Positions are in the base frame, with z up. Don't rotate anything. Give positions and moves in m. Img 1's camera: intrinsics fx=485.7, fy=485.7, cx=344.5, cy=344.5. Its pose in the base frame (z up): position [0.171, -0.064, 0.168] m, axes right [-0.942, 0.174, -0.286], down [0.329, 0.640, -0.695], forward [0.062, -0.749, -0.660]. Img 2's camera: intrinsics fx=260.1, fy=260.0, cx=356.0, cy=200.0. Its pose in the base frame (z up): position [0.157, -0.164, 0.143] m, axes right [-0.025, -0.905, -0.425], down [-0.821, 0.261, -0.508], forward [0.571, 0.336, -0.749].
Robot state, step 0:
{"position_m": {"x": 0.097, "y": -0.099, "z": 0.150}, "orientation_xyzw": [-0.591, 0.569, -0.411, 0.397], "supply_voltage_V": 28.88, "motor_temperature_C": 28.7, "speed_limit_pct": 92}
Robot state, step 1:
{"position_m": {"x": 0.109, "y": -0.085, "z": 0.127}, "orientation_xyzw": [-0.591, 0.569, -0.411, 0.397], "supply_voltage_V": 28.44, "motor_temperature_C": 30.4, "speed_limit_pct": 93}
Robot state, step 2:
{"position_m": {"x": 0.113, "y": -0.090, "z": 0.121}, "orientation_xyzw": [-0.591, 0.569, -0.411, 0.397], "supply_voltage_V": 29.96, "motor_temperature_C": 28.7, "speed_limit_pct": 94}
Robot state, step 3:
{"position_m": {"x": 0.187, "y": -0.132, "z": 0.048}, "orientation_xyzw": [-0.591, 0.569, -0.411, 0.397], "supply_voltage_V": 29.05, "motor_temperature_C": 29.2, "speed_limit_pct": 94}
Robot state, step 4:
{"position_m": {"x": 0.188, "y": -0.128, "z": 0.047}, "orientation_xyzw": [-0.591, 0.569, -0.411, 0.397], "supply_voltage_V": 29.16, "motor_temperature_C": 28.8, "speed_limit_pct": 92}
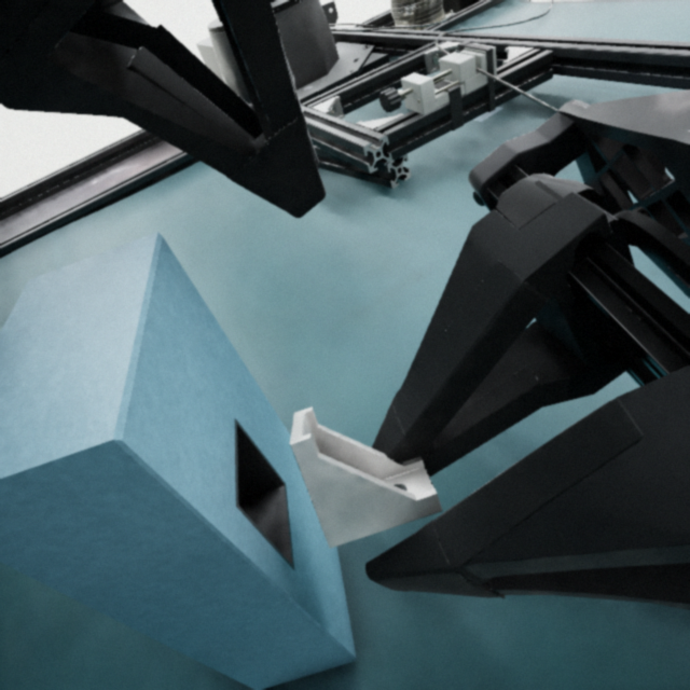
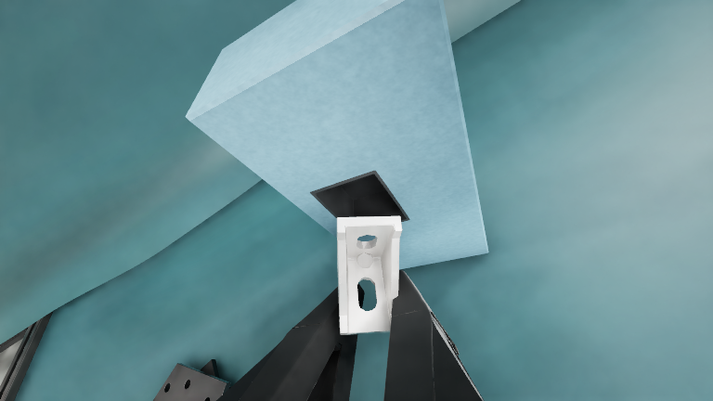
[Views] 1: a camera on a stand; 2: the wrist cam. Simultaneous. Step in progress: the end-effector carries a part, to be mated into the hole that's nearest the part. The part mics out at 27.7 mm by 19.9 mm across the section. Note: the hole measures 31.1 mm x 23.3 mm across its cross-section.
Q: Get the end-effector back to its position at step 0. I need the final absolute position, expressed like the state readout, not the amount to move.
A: {"x": 0.097, "y": -0.099, "z": 0.150}
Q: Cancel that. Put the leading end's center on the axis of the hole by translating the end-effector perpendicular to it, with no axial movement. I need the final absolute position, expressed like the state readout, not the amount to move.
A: {"x": 0.188, "y": -0.128, "z": 0.047}
